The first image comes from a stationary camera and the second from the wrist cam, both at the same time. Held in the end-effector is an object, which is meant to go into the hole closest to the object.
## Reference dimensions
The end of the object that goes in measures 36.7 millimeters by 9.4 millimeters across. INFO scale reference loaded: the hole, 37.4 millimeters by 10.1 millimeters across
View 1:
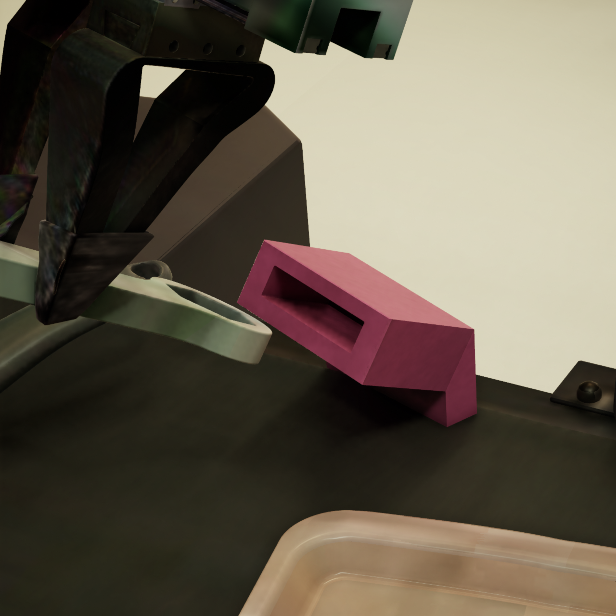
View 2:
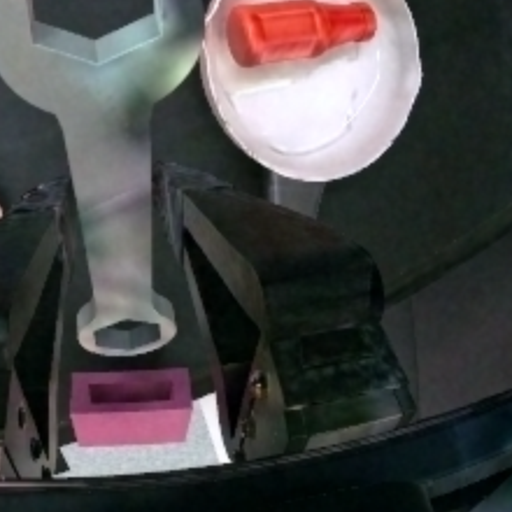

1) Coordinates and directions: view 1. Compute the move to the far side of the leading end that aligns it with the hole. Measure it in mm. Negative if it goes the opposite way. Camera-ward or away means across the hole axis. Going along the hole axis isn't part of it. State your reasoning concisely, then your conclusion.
View 1: leading end at [242, 329], hole at [311, 308]
View 2: leading end at [128, 345], hole at [131, 392]
Let g be the gap along the axis, d the offset away from view 1's camera, and s the offset downward in view 1
s ≈ 8.3 mm
In view 1 it looks 18.7 mm out along the axis: 0.6 g + 0.8 d - 0.01 s = 18.7
In view 2 it looks -1.0 mm across the axis (right is positive): 0.92 d - 0.4 s = -1.0
Solving: g = 27.9 mm, d = 2.5 mm
Answer: -2.5
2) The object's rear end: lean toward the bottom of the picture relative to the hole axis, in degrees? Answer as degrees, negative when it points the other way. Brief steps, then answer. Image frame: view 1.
Leading end at [242, 329]
50 mm back along its center line: [134, 302]
If it were straight, that would be at [123, 317]
The difference has a component of 16.3 px toward the top of the picture
At about 3.82 px/mm, that's 16.3 / 3.82 = 4.3 mm
Its rear end leans asin(4.3 / 50) = 5° that way, so its leading end points toward the bottom of the picture
Answer: -5
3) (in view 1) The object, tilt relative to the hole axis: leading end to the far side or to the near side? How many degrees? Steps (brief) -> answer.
If it were straight, the object would be seen about 39° from end-on
It's seen about 35° from end-on
Its rear end leans 39 - 35 = 4° to the near side, so its leading end points to the far side
Answer: far side, 4°
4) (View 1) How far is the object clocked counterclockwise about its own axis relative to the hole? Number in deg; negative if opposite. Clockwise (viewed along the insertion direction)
3
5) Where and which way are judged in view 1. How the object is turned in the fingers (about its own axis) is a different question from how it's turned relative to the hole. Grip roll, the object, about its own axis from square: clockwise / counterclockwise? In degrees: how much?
counterclockwise, 1°
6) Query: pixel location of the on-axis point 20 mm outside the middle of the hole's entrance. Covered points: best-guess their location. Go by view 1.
[269, 303]
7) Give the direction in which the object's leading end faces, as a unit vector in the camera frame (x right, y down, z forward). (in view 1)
[0.54, 0.15, 0.83]
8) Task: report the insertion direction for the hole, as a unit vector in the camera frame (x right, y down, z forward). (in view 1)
[0.60, 0.07, 0.80]
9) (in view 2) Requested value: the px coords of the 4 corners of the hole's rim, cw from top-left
[88, 383], [172, 380], [174, 400], [88, 404]
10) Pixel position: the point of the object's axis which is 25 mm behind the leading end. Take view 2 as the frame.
[126, 317]
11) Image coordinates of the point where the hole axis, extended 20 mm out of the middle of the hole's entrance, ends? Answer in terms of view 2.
[130, 372]
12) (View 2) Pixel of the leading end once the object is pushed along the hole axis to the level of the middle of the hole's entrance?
[128, 375]
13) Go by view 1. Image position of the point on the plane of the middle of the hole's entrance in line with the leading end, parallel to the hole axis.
[301, 336]
